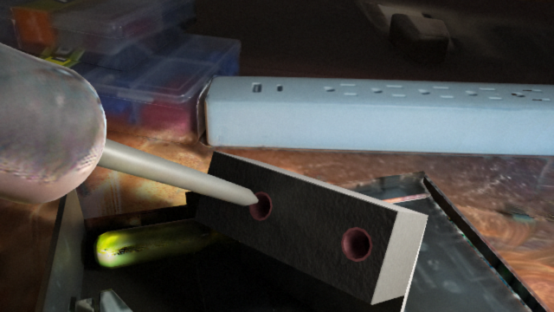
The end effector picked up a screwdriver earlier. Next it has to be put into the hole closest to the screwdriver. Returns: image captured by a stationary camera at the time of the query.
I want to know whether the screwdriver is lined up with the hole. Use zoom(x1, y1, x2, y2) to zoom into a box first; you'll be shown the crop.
zoom(170, 140, 310, 280)
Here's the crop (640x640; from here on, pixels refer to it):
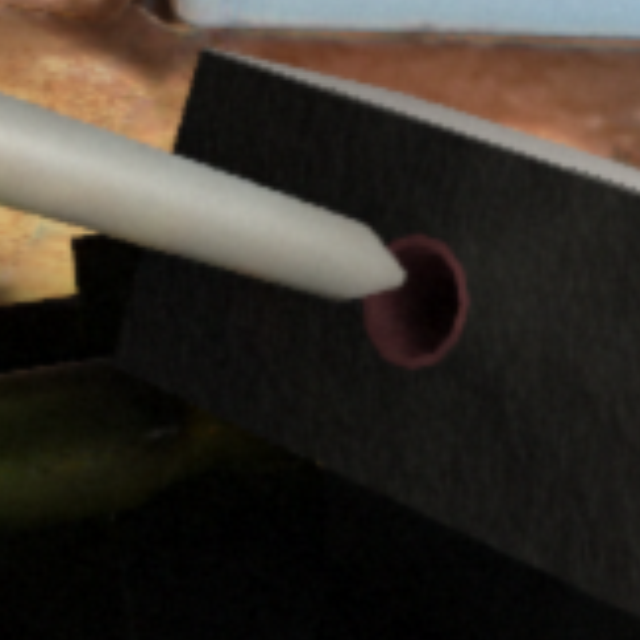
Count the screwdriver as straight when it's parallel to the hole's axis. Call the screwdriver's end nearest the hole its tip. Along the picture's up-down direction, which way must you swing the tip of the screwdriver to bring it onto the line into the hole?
Upward
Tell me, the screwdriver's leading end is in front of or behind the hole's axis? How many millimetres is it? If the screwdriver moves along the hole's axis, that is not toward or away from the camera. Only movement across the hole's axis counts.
0.8 mm in front
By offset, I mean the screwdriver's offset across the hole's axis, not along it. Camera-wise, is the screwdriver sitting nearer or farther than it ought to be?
nearer
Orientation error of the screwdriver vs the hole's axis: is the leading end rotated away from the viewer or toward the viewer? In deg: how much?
11 degrees away
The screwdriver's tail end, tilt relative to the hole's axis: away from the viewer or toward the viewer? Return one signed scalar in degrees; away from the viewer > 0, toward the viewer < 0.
-11
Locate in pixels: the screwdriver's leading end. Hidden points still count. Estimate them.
(394,276)
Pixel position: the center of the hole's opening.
(414,301)
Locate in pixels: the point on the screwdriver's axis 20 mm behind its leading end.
(258,229)
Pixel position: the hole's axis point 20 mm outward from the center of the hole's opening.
(229,282)
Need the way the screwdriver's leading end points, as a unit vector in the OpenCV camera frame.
[0.38, 0.23, 0.89]
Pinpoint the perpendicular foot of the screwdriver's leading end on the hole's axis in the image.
(383,298)
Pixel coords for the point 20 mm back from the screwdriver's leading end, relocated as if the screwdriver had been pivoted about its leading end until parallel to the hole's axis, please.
(203,254)
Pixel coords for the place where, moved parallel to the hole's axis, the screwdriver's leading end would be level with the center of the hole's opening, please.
(425,280)
